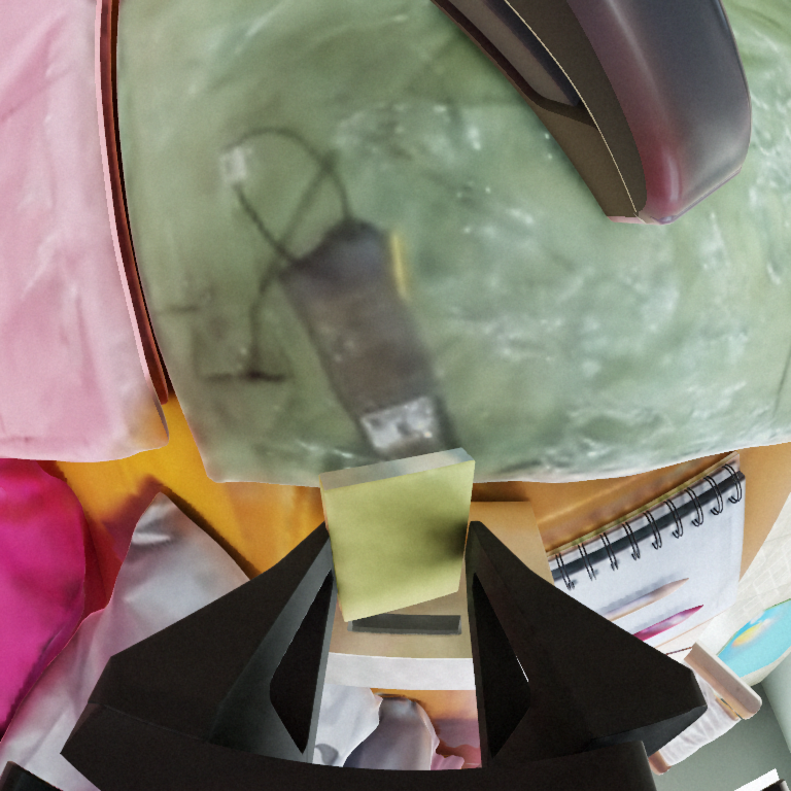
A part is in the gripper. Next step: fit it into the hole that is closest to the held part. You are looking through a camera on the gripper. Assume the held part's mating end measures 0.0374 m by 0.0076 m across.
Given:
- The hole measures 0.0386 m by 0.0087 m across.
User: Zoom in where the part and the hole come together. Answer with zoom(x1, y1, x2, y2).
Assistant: zoom(280, 400, 560, 680)
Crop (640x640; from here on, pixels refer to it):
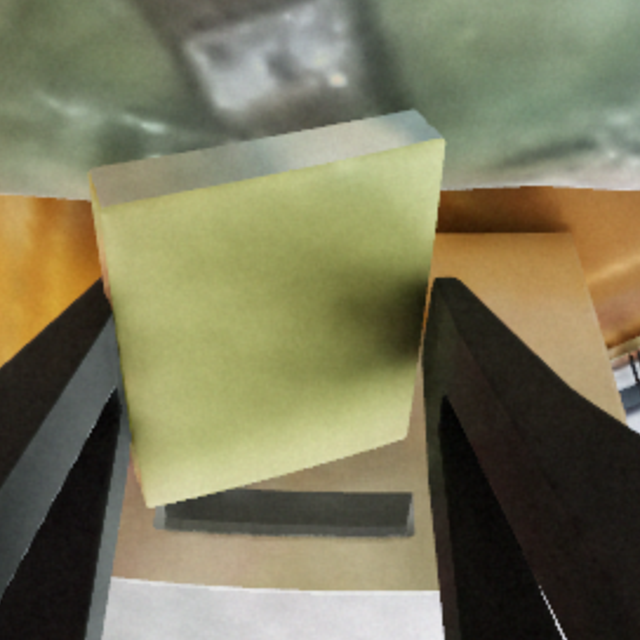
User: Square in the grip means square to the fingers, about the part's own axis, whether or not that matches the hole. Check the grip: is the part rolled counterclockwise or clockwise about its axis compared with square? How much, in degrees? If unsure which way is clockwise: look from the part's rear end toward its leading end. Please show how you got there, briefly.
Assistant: Across its leading end, its midline runs from (140, 490) to (397, 422)
Square in the fingers, that would run from (137, 452) to (409, 457)
So it's rolled about 21° counterclockwise
Answer: Counterclockwise, 21 deg
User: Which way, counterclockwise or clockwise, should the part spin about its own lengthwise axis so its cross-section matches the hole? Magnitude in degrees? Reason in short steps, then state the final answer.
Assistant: Across its leading end, its midline runs from (140, 490) to (397, 422)
Matched to the hole, that would run from (138, 449) to (409, 460)
So it's rolled about 23° counterclockwise
Answer: Clockwise, 23 deg
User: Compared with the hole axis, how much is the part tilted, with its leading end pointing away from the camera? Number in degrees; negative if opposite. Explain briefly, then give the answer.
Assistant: If it were straight, the part would be seen about 36° from end-on
It's seen about 38° from end-on
Its rear end leans 38 - 36 = 2° away from the camera, so its leading end points toward the camera
Answer: -2
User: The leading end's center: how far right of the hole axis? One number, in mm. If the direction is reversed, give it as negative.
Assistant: -1.6
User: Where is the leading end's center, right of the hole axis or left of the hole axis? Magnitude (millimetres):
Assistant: Left, 1.6 mm
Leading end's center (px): (273, 458)
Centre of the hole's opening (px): (284, 513)
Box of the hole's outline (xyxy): [152, 483, 415, 538]
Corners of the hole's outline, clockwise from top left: (160, 483), (412, 492), (415, 538), (152, 529)
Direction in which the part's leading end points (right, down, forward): [0.00, 0.92, 0.40]
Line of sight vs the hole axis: 33 deg
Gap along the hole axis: 15.7 mm
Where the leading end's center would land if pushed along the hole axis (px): (273, 518)
